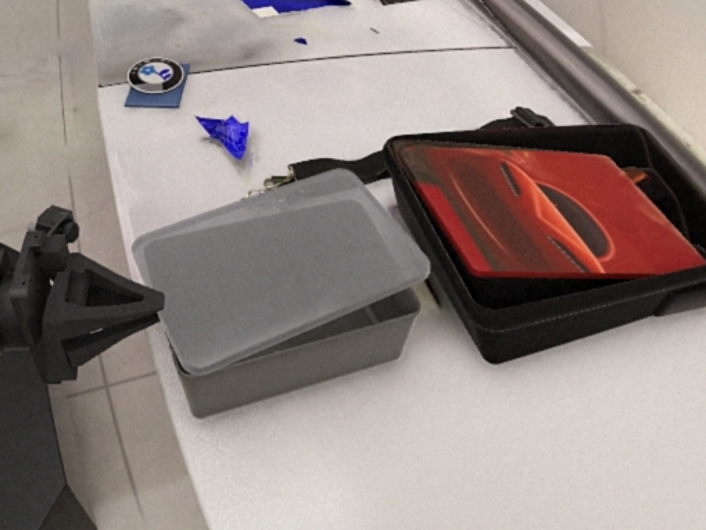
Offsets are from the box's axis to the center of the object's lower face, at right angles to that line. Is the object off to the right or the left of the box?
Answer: It's off to the left.

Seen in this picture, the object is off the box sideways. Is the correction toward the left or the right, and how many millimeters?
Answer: Toward the right, 1.7 mm

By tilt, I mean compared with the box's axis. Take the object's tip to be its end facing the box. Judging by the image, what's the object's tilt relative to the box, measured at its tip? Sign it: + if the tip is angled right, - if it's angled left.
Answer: 5°

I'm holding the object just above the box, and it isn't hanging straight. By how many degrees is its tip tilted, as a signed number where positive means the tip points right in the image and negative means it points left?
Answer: 5°

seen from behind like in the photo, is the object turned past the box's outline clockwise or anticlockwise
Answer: anticlockwise
